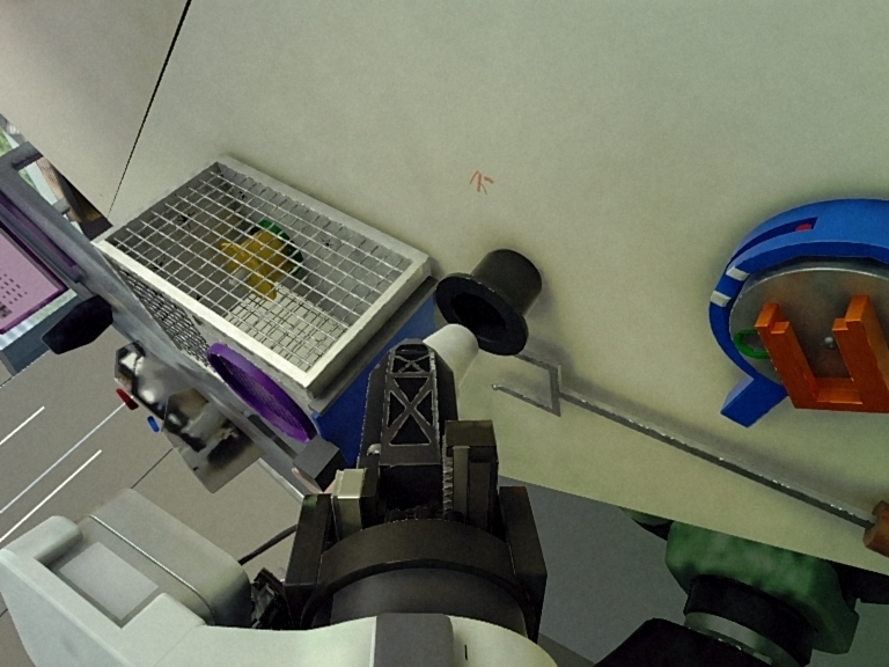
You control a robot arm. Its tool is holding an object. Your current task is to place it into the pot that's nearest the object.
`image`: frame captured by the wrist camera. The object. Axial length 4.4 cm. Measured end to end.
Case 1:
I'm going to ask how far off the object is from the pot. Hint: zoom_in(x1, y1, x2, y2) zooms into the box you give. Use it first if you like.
zoom_in(400, 280, 530, 410)
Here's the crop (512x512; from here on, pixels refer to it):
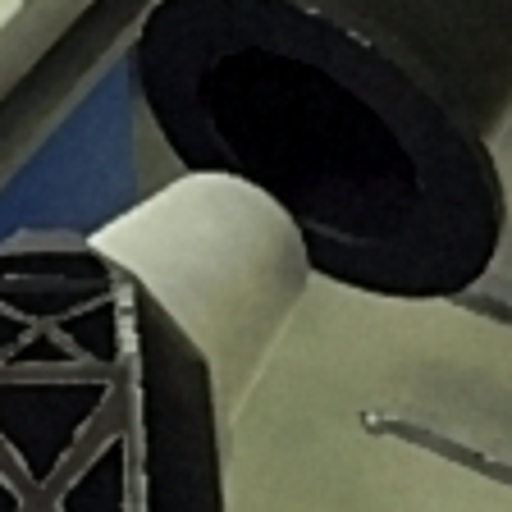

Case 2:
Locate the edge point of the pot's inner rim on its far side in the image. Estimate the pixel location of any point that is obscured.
[269, 199]

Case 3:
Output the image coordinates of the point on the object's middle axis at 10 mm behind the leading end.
[190, 292]

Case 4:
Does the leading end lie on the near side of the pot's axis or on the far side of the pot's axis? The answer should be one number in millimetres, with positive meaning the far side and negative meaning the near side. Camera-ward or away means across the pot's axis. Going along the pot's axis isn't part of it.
2.5

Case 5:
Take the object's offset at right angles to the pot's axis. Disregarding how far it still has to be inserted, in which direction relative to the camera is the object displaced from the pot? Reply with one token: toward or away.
away

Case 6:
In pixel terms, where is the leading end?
[231, 249]

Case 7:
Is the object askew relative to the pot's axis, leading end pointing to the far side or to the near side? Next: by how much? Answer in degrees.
21.3° to the far side

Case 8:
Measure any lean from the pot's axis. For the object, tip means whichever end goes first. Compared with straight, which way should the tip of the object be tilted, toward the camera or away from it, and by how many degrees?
Toward the camera, 21.3°

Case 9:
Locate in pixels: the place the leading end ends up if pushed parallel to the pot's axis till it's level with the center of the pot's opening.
[303, 159]

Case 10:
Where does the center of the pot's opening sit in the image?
[308, 150]

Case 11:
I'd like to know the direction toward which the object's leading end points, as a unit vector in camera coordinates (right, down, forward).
[0.47, -0.47, 0.75]

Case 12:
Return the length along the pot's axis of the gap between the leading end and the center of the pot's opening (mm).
15.4
